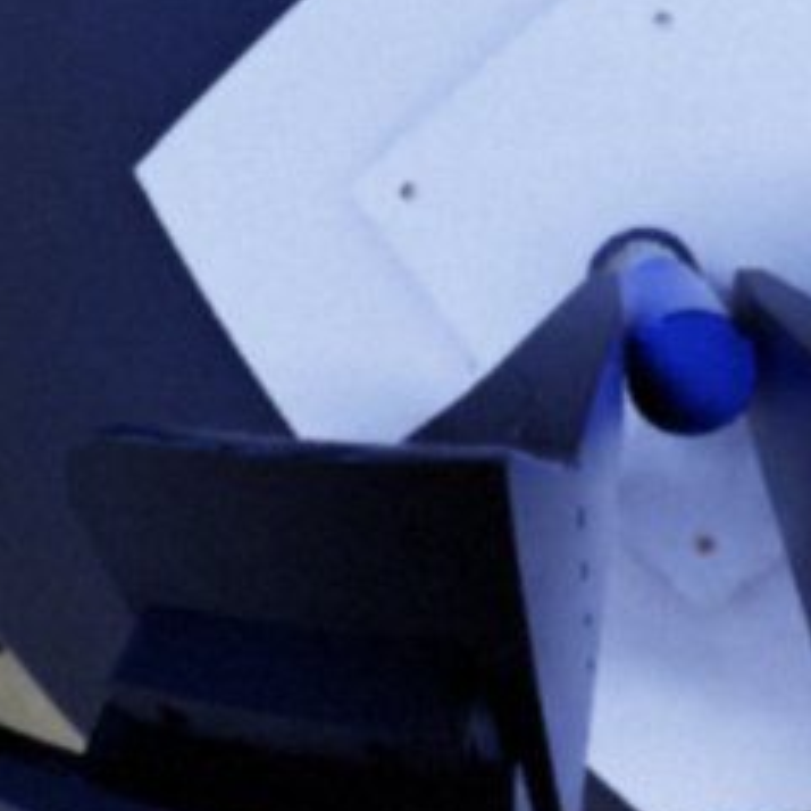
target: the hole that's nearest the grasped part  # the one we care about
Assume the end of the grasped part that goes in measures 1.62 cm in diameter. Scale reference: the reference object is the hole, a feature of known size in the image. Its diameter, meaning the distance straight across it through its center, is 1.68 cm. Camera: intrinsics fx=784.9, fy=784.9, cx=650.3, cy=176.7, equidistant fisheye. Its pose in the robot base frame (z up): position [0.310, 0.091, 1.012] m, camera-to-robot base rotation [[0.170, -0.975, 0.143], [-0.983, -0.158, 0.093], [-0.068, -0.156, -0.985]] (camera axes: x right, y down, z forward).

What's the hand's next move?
Swing the grasped part's tail end 7.3° left and 10.4° up in the image, pivoting on its leading end. Shift the grasped part 3.6 mm left and 2.6 mm up in the image. Then slide it straight in.
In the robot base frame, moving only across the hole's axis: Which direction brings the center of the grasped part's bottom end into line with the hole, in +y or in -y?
+y
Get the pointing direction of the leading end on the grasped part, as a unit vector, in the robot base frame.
[0.16, 0.16, -0.98]
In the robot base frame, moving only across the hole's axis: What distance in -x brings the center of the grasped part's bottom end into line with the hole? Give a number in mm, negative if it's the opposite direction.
-1.9
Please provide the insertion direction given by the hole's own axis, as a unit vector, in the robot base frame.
[0.00, 0.00, -1.00]
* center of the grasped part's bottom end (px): (661, 300)
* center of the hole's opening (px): (642, 286)
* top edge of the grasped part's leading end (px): (661, 256)
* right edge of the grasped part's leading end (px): (705, 299)
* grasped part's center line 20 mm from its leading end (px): (670, 323)
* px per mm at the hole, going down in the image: 5.3
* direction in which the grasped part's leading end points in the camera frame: [-0.06, -0.02, 1.00]
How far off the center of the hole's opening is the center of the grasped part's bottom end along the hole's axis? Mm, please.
Can't tell exactly when looking along the axis: probably 0 to 10 mm. A look from the side would help.
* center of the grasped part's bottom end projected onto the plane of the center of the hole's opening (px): (662, 300)
